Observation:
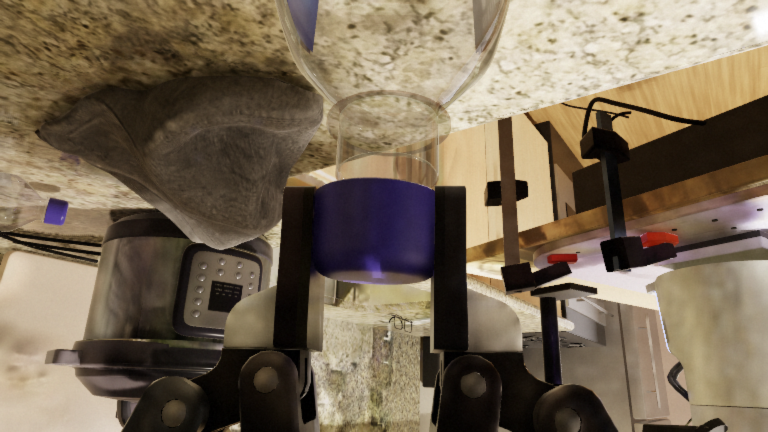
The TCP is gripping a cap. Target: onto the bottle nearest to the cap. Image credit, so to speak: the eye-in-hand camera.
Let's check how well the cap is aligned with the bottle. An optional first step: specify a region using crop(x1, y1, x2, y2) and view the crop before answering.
crop(220, 80, 450, 310)
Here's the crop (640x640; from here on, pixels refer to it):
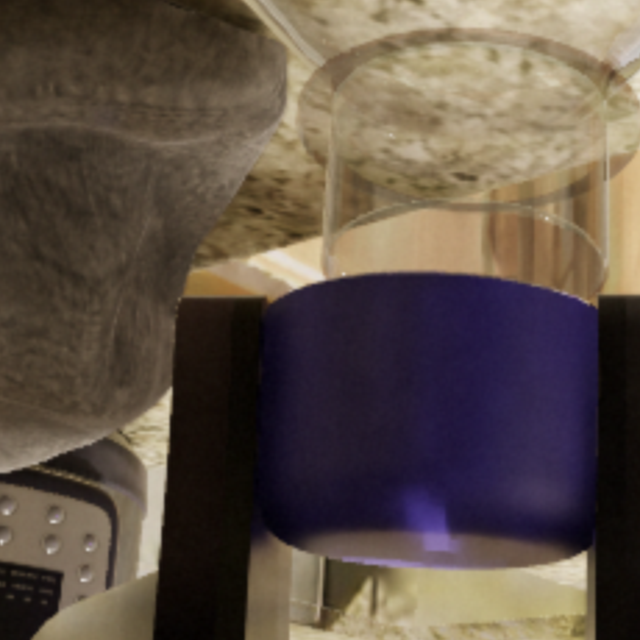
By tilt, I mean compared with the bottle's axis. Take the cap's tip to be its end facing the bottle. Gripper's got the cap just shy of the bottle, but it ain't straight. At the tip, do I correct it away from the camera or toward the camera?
Away
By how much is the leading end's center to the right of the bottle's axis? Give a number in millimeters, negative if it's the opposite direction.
-1.9
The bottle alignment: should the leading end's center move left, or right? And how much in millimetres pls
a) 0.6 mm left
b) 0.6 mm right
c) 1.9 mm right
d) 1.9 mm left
c
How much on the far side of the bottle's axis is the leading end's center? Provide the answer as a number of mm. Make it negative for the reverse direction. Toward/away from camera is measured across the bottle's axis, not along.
2.5
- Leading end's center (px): (440, 327)
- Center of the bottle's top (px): (463, 273)
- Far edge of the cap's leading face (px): (440, 372)
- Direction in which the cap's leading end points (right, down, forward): [0.04, -0.97, 0.26]
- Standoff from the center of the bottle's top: 4.2 mm
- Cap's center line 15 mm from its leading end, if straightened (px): (434, 490)
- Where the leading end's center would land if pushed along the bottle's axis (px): (442, 283)
